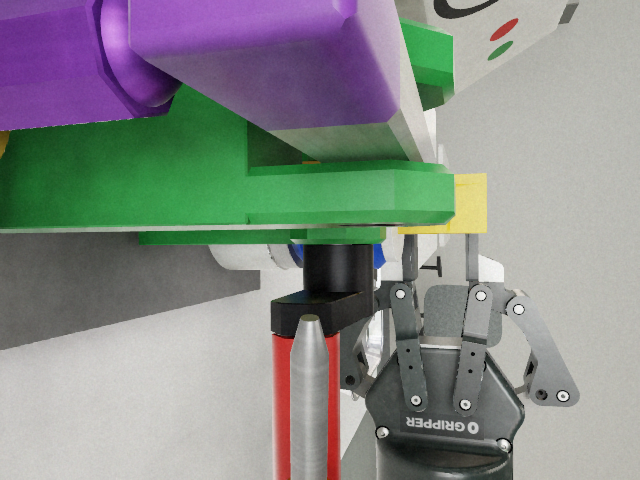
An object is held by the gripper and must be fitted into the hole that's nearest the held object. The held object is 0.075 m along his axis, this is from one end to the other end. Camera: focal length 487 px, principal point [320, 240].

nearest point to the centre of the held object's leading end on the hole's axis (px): [373, 317]
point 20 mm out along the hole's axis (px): [373, 358]
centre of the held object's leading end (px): [309, 317]
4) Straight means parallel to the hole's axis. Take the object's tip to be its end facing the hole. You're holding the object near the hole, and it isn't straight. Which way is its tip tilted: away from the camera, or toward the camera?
toward
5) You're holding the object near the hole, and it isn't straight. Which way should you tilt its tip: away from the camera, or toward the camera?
away
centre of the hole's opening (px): [372, 225]
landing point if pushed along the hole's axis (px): [309, 225]
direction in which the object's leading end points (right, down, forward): [0.01, -0.97, -0.25]
